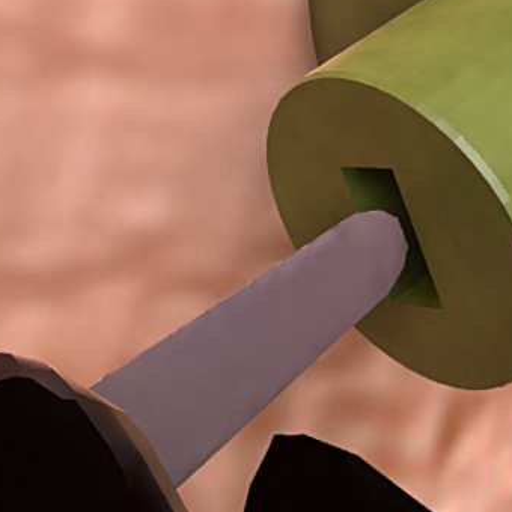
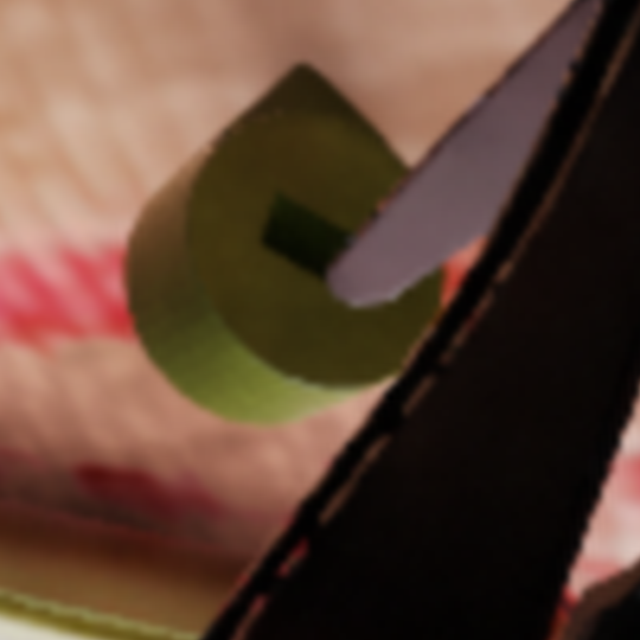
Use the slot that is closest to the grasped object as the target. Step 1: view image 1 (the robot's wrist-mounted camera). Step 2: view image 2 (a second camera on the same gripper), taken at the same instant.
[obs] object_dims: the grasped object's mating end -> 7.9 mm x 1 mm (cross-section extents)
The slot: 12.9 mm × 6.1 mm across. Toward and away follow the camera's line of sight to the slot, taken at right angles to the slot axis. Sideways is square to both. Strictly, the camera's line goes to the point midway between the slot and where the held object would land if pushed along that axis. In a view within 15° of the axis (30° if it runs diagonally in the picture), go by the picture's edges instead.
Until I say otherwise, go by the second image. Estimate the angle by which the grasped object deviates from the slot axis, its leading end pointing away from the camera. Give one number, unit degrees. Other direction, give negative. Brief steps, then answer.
Leading end at [341, 295]
30 mm back along its center line: [504, 168]
If it were straight, that would be at [511, 201]
The difference has a component of 12.2 px away from the camera
At about 9.28 px/mm, that's 12.2 / 9.28 = 1.3 mm
Its back end leans asin(1.3 / 30) = 2° that way, so its leading end points towards the camera
Final answer: -2

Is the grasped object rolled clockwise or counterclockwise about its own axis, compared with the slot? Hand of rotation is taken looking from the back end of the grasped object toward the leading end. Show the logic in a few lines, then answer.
Across its leading end, its midline runs from [318, 286] to [364, 305]
Matched to the slot, that would run from [319, 283] to [364, 307]
So it's rolled about 6° counterclockwise
Final answer: Counterclockwise

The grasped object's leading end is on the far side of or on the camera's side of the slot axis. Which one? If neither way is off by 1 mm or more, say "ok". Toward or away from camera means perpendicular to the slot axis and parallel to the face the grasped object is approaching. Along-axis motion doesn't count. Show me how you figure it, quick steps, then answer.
The second image: leading end at [341, 295], slot at [322, 248]
The first image: leading end at [403, 229], slot at [391, 238]
Let g be the gap along the axis, d the offset away from the second image's camera, and s the offset downward in the second image
s ≈ 4.8 mm
In the second image it looks -0.9 mm out along the axis: 0.54 g + 0.84 d - 0.02 s = -0.9
In the first image it looks -1.1 mm out along the axis: 0.84 g + 0.23 d - 0.48 s = -1.1
Solving: g = 2.1 mm, d = -2.3 mm
Final answer: Camera's side

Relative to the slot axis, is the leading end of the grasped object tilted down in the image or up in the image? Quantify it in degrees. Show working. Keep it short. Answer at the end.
Leading end at [341, 295]
30 mm back along its center line: [504, 168]
If it were straight, that would be at [511, 201]
The difference has a component of 31.5 px up in the image
At about 12.06 px/mm, that's 31.5 / 12.06 = 2.6 mm
Its back end leans asin(2.6 / 30) = 5° that way, so its leading end points down in the image
Final answer: 5 degrees down
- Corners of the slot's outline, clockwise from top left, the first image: [338, 162], [392, 168], [445, 314], [391, 301]
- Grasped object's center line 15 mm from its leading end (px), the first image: [248, 342]
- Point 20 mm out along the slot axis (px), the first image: [201, 378]
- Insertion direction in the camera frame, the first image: [0.77, -0.49, 0.41]
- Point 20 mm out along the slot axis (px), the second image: [425, 185]
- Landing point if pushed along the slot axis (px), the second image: [331, 301]
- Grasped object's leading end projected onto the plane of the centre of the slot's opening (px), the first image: [423, 214]

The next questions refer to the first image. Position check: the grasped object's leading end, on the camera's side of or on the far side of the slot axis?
Camera's side
